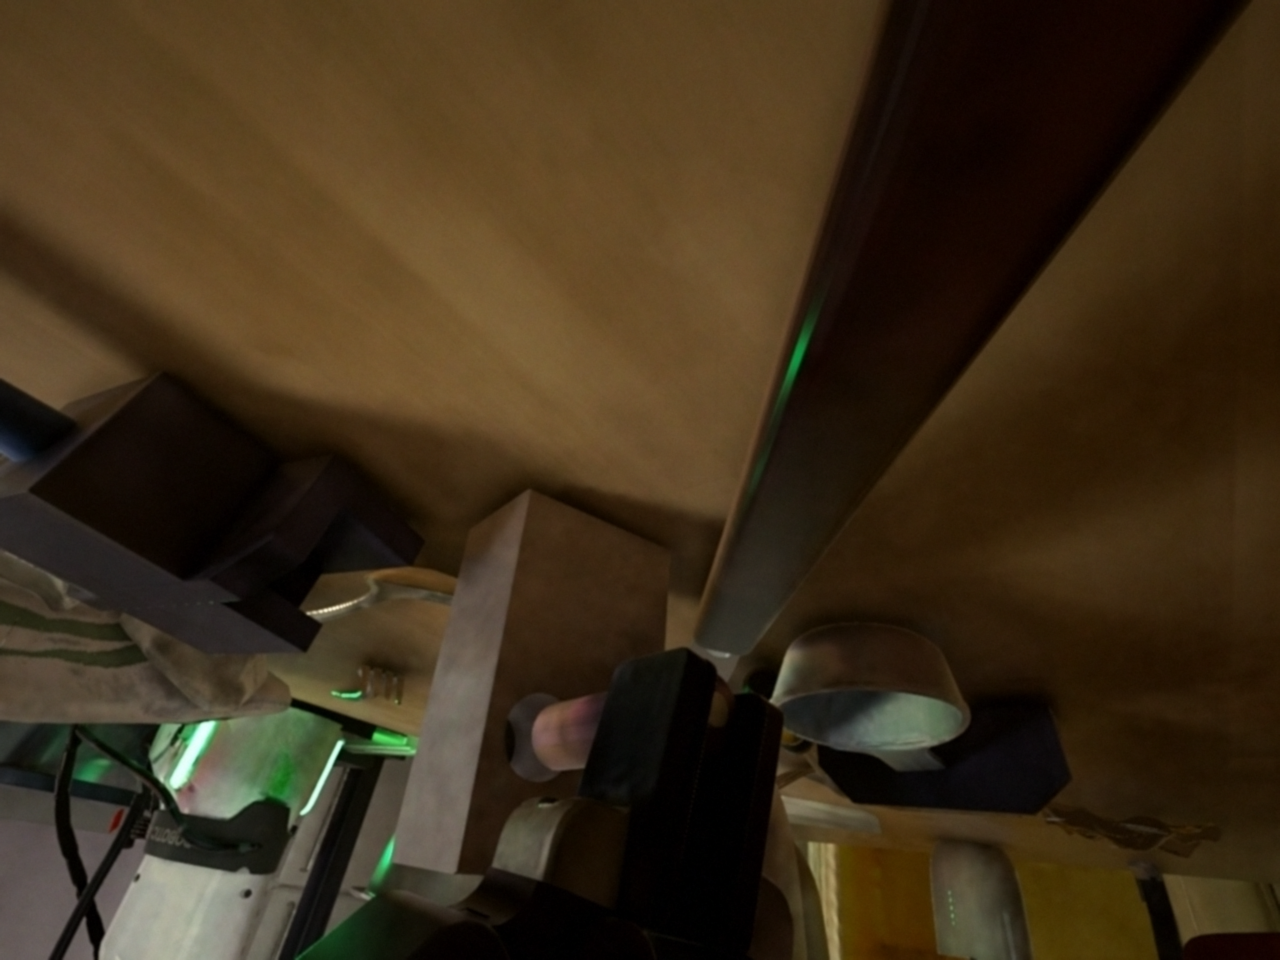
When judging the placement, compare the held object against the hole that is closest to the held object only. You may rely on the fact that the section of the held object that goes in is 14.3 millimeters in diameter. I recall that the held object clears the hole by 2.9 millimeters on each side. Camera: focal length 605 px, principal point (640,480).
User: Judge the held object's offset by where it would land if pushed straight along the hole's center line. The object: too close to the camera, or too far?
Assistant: Too close
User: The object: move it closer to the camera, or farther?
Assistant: Farther
